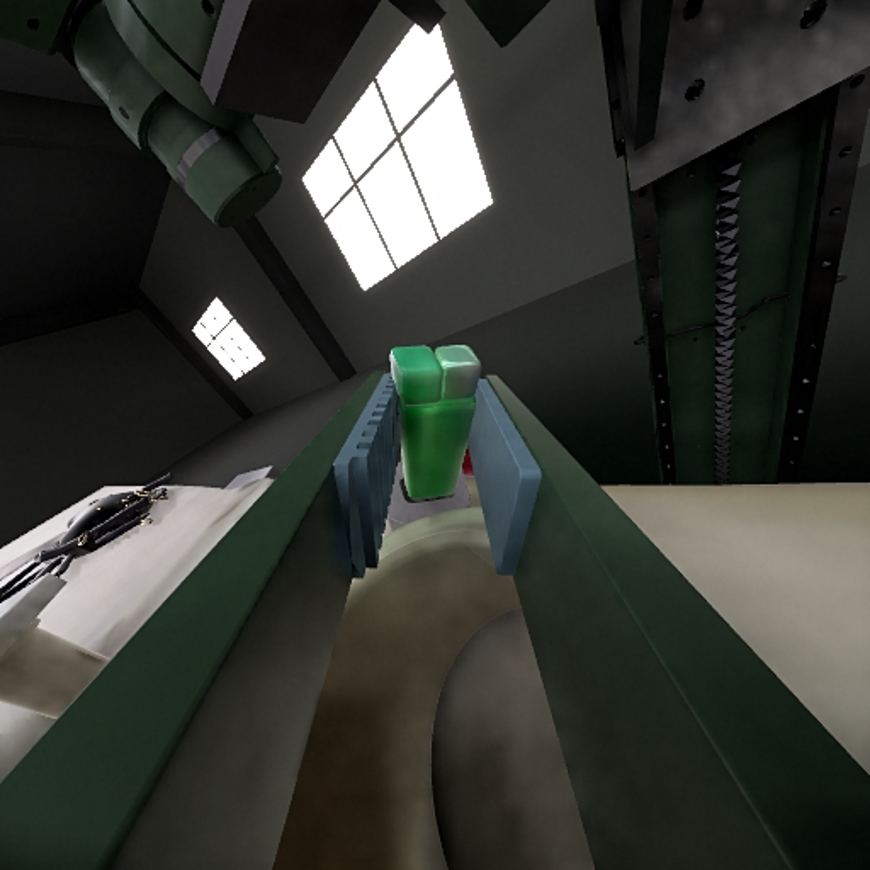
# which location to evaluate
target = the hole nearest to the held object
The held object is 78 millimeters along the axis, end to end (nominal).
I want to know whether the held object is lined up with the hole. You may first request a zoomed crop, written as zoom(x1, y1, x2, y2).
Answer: zoom(300, 320, 530, 550)
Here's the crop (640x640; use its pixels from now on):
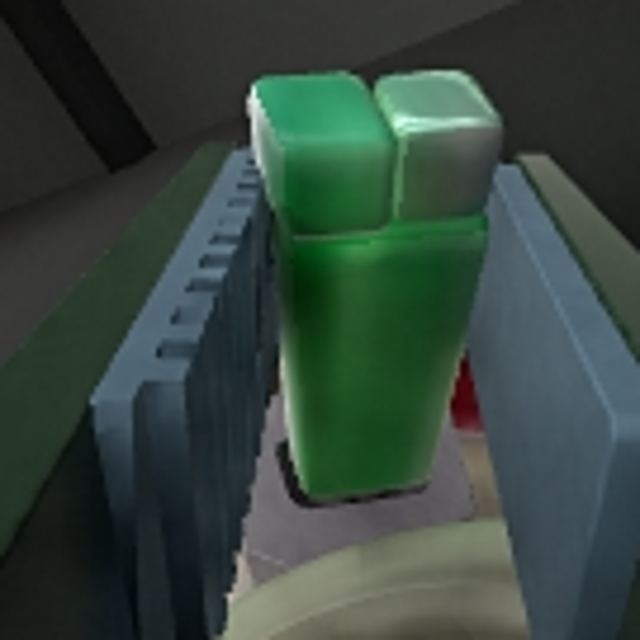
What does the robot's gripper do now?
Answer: Shift the held object 1.4 mm left and 1.9 mm away from the camera. Then push it straight in.
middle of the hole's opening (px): (351, 466)
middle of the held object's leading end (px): (359, 468)
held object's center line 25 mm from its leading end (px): (366, 399)
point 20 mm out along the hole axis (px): (354, 414)
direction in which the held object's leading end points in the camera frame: [-0.06, 0.56, 0.83]
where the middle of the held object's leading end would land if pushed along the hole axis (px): (359, 477)
